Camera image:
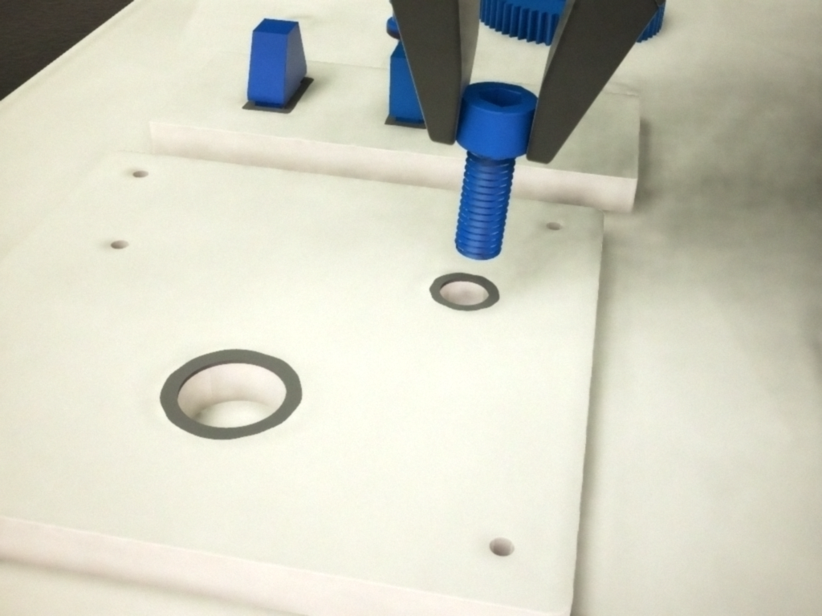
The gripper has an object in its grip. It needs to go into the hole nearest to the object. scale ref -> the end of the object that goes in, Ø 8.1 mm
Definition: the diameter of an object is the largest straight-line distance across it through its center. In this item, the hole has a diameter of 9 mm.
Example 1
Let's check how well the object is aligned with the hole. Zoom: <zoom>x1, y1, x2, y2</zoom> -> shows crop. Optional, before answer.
<zoom>270, 70, 620, 420</zoom>
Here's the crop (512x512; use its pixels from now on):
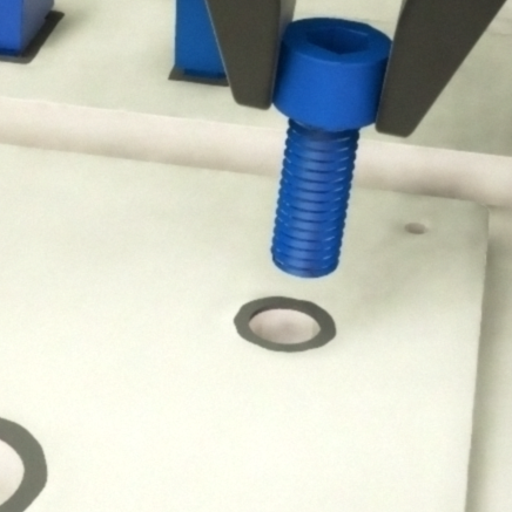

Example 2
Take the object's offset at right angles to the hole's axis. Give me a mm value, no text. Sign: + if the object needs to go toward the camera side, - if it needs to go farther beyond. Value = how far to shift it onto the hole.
-6

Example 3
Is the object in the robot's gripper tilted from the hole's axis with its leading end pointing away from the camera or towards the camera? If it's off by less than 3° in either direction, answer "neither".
neither

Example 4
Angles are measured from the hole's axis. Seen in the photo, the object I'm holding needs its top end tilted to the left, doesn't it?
Yes

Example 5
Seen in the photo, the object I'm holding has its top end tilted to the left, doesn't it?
No

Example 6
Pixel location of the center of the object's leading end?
(304, 259)

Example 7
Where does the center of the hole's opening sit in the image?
(284, 323)

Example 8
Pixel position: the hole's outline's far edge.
(286, 304)

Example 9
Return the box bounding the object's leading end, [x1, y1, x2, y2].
[269, 242, 338, 278]

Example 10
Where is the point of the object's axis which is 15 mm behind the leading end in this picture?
(321, 146)

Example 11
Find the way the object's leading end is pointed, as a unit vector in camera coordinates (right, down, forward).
[-0.09, 0.82, 0.56]

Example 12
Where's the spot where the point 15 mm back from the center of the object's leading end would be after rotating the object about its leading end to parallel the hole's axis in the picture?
(313, 146)

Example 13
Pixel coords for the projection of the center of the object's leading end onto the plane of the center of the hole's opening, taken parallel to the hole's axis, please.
(296, 350)
